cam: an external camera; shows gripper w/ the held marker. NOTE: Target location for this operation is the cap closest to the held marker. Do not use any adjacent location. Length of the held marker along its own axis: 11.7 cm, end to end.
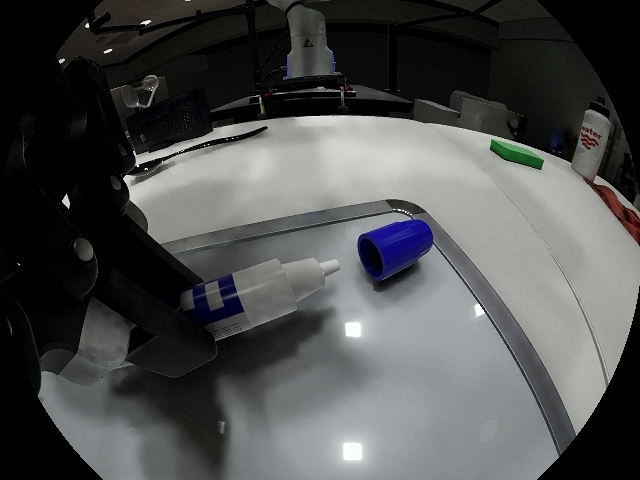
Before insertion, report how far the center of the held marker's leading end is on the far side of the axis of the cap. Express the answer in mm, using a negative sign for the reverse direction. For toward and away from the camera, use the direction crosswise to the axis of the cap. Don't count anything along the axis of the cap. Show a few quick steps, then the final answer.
Leading end at [336, 264], cap at [370, 257]
Gap along the axis ≈ 13.7 mm
Pushed straight in, it lands at [370, 251]
Its miss has a component of 2.7 px to the near side
Scale that way ≈ 1.24 px/mm
Offset = 2.7 / 1.24 = 2.2 mm
So: -2.2
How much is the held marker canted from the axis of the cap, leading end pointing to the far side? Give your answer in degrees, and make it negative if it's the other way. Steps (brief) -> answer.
If it were straight, the held marker would be seen about 72° from end-on
It's seen about 68° from end-on
Its rear end leans 72 - 68 = 4° to the near side, so its leading end points to the far side
So: 4
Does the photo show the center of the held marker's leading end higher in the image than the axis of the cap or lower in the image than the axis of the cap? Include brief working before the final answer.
Leading end at [336, 264], cap at [370, 257]
Gap along the axis ≈ 13.7 mm
Pushed straight in, it lands at [370, 251]
Its miss has a component of 6.2 px toward the top of the picture
Scale that way ≈ 2.76 px/mm
Offset = 6.2 / 2.76 = 2.2 mm
So: Higher
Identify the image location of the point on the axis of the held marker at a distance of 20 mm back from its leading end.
[280, 286]
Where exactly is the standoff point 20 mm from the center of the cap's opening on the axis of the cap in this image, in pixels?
[320, 278]
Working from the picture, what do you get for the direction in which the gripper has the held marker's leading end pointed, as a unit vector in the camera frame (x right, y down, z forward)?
[0.89, -0.30, 0.34]
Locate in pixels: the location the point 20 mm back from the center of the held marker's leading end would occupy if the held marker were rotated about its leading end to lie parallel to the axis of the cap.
[280, 285]
